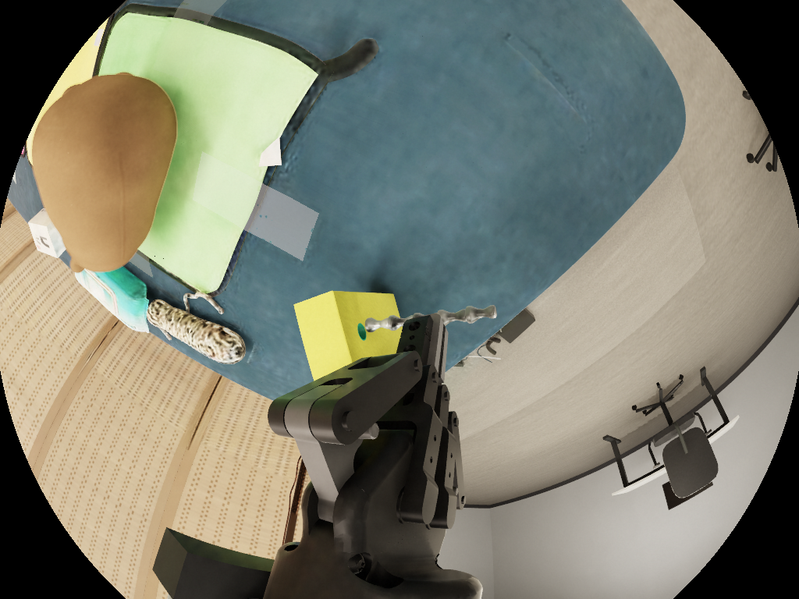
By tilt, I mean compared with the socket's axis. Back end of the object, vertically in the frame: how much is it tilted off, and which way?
8°, down
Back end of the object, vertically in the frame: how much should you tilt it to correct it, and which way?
8°, up
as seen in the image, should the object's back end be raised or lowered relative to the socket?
it should be raised.
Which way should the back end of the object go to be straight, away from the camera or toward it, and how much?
Away from the camera, 12 degrees.
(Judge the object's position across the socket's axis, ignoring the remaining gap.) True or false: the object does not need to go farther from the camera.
False
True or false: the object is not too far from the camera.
True
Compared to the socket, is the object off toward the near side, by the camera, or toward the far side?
Toward the near side, 2.7 mm.
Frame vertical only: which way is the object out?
Toward the top
